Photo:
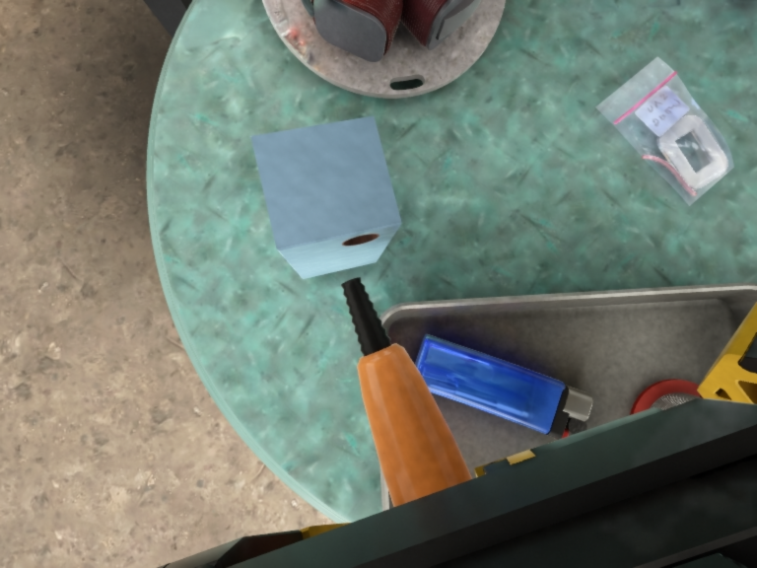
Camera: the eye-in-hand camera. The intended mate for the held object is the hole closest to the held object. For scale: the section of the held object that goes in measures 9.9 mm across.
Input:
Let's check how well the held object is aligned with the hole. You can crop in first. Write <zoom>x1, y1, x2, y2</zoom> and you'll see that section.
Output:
<zoom>220, 230, 420, 430</zoom>
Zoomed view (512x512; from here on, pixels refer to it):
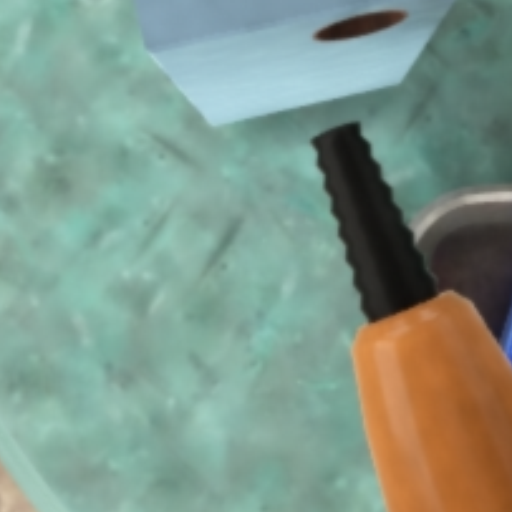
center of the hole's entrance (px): [360, 26]
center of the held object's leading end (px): [333, 129]
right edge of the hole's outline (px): [404, 15]
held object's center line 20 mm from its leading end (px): [393, 281]
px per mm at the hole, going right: 7.9
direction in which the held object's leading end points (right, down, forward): [-0.37, -0.92, 0.15]
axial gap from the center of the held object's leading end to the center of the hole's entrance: 12.2 mm
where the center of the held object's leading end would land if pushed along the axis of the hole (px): [310, 34]
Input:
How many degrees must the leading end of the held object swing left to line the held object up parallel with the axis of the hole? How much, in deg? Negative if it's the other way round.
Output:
-8
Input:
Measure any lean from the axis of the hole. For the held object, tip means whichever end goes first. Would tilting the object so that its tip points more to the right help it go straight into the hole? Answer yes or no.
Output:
yes
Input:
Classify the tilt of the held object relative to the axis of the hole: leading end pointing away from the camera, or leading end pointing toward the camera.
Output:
away
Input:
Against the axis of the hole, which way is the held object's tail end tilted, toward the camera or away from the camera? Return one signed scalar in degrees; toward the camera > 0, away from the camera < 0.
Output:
5
